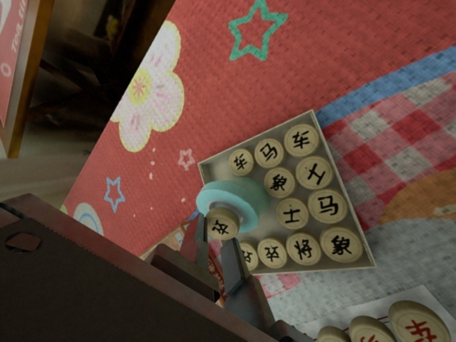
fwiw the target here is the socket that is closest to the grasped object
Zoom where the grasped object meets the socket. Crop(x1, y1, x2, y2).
crop(160, 160, 260, 260)
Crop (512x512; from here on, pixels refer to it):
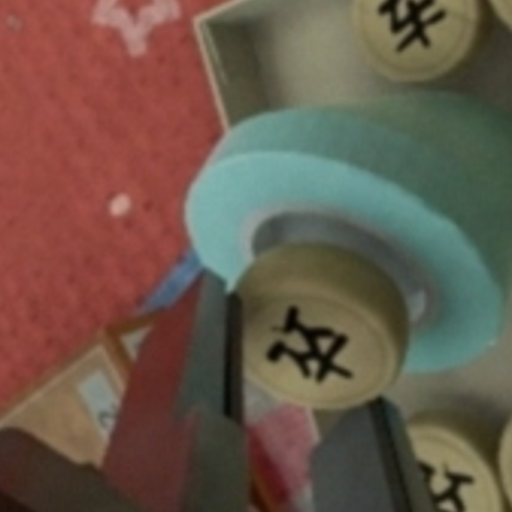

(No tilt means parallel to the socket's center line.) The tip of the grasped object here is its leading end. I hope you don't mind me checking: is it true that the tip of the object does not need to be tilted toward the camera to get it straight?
No

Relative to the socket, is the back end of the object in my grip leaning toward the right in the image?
Yes
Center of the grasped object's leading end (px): x=324, y=299
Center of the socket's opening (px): x=336, y=274
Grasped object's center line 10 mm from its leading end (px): x=312, y=347
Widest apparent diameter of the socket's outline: 185 px
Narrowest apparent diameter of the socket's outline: 98 px
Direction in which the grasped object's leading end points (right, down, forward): [0.17, -0.50, 0.85]
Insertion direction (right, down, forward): [0.34, -0.64, 0.69]
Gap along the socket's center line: 5.2 mm
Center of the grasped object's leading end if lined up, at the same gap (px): x=324, y=300
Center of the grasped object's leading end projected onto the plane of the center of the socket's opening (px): x=336, y=273
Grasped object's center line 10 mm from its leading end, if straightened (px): x=301, y=353
